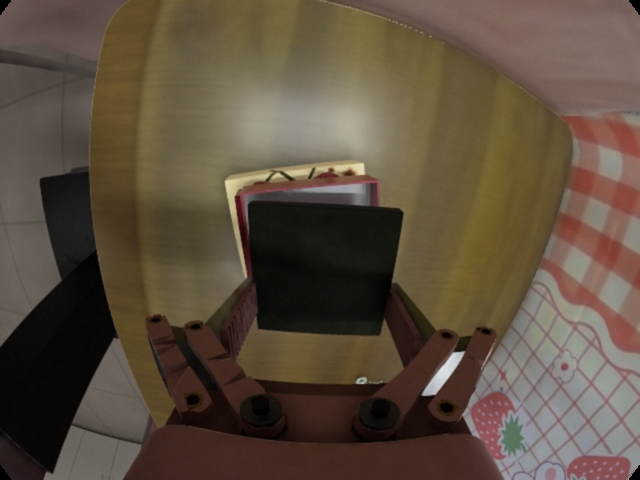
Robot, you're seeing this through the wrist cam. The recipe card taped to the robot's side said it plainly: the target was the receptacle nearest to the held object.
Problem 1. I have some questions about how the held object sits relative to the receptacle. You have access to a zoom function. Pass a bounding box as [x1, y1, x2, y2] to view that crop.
[170, 110, 430, 370]
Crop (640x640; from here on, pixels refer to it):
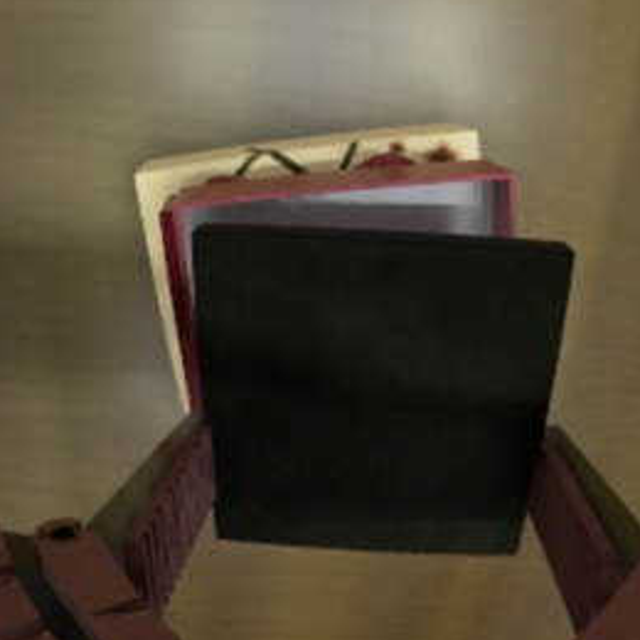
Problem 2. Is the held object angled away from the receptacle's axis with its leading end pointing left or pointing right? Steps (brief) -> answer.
Leading end at (374, 400)
10 mm back along its center line: (373, 423)
If it were straight, that would be at (383, 422)
The difference has a component of 9.5 px left
At about 4.65 px/mm, that's 9.5 / 4.65 = 2.0 mm
Its tail end leans asin(2.0 / 10) = 12° that way, so its leading end points right
Final answer: Right
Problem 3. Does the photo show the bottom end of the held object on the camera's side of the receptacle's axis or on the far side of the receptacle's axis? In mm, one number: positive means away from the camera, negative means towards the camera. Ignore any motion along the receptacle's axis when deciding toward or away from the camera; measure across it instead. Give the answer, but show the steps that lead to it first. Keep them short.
Leading end at (374, 400), receptacle at (360, 352)
Gap along the axis ≈ 18.5 mm
Pushed straight in, it lands at (361, 364)
Its miss has a component of 12.3 px away from the camera
Scale that way ≈ 3.52 px/mm
Offset = 12.3 / 3.52 = 3.5 mm
Final answer: +3.5
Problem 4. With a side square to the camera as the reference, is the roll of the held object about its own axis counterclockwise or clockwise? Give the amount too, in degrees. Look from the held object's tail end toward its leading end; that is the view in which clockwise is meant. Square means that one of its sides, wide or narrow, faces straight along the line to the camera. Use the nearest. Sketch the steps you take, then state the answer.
Across its leading end, its midline runs from (209, 389) to (540, 407)
Square to the camera, that would run from (209, 388) to (540, 408)
So it's rolled about 0°
Final answer: 0°
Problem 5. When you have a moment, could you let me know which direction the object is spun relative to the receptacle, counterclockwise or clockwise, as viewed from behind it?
Clockwise
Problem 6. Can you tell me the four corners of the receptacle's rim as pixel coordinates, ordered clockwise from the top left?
(177, 208), (511, 177), (502, 461), (229, 502)
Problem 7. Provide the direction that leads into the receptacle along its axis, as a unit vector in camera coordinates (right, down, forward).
[-0.18, -0.38, 0.91]
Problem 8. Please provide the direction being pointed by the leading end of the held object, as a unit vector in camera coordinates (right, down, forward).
[0.04, -0.39, 0.92]
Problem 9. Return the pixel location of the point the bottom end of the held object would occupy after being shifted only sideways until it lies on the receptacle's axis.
(373, 386)
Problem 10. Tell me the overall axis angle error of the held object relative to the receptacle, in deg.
12
